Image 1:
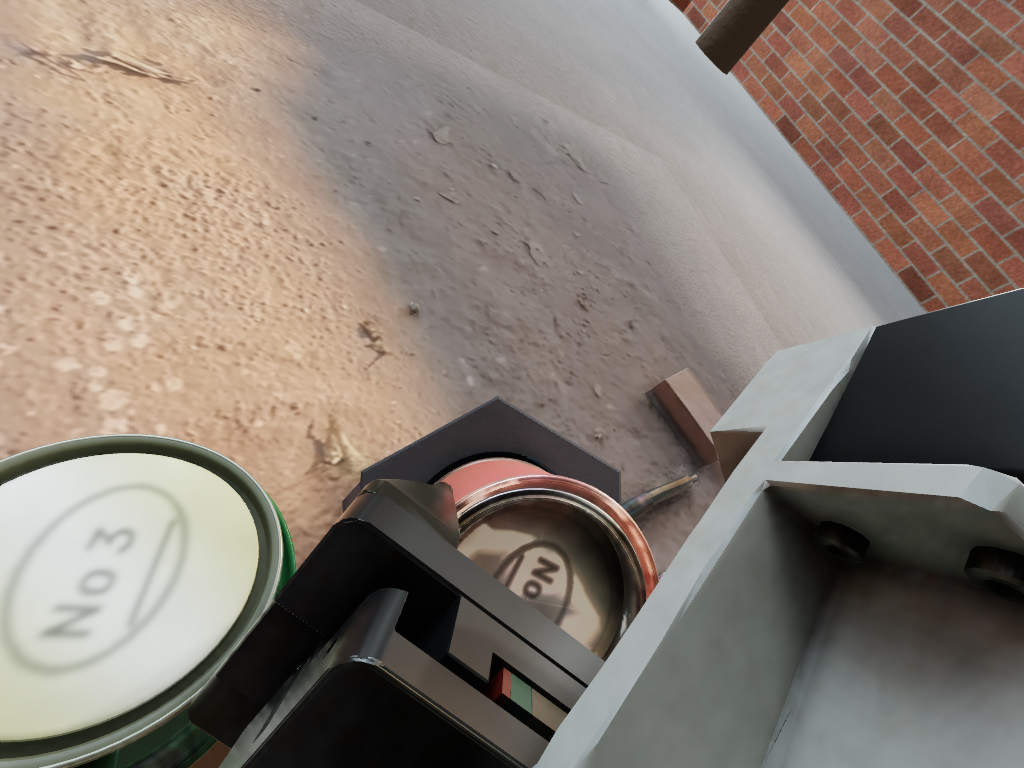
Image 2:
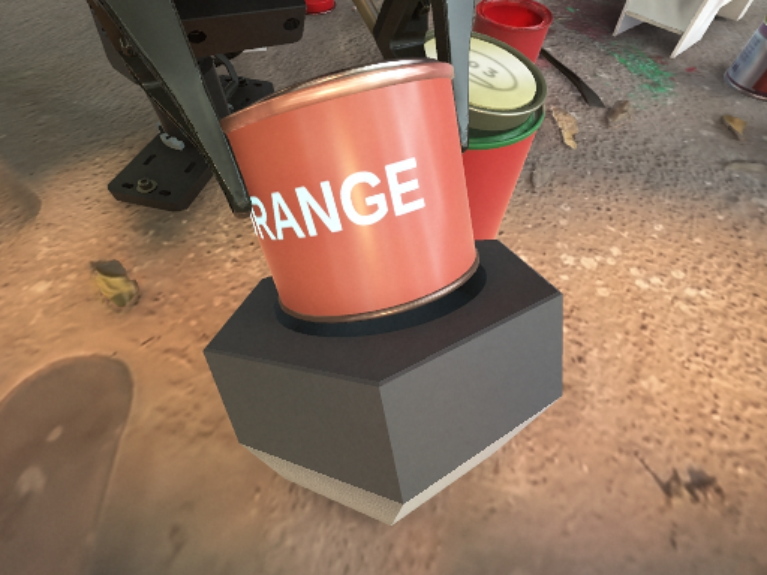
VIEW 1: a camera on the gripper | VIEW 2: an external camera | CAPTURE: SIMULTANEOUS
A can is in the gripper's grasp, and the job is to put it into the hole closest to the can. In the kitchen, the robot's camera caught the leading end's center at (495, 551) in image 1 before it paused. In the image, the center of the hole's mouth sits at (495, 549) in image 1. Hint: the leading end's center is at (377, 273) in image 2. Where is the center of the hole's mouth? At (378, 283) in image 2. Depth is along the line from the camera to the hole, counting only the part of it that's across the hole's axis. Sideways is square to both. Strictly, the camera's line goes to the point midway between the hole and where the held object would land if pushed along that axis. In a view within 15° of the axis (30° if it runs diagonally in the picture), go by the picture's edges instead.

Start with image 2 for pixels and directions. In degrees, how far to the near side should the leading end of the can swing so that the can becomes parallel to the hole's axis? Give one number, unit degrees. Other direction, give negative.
0.8
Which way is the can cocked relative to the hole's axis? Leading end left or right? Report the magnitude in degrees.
right, 3.0°
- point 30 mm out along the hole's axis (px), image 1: (505, 569)
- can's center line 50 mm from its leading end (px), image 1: (520, 596)
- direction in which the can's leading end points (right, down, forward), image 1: [-0.19, 0.08, 0.98]
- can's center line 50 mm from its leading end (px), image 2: (345, 143)
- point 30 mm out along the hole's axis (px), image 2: (364, 210)
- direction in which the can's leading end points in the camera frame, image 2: [0.22, 0.90, 0.38]
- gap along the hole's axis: 4.3 mm
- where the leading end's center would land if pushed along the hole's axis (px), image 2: (379, 283)
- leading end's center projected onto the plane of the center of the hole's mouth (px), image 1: (494, 548)
